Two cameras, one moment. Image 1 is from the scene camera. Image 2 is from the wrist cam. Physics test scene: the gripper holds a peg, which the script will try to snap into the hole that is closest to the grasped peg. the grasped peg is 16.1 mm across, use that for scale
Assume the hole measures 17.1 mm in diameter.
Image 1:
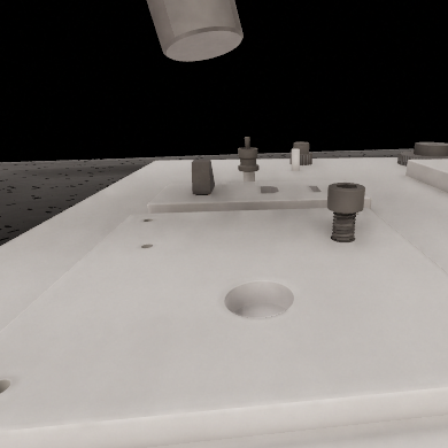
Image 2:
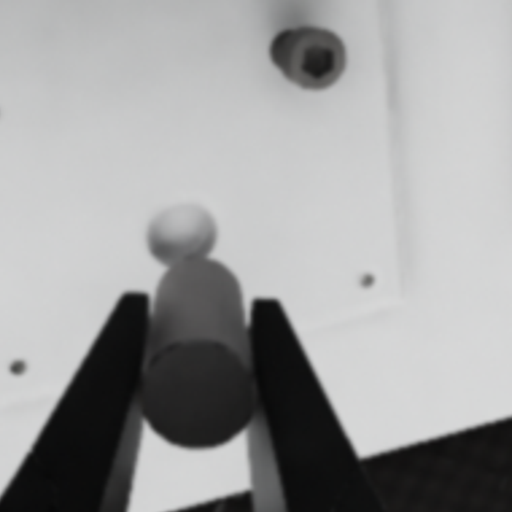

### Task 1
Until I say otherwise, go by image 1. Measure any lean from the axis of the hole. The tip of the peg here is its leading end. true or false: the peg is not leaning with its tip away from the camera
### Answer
true
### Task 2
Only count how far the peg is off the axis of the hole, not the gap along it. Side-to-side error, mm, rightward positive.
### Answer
-8.4 mm
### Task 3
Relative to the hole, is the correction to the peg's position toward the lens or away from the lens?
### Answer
Toward the lens
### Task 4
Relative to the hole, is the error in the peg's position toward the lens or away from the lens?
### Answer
Away from the lens
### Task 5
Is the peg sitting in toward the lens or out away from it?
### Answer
out
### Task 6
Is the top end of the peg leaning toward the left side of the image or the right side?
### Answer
Left side
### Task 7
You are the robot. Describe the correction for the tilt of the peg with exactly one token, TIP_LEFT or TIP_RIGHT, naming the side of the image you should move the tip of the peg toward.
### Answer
TIP_LEFT
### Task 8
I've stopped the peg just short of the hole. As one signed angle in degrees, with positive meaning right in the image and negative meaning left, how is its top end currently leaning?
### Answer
-13°
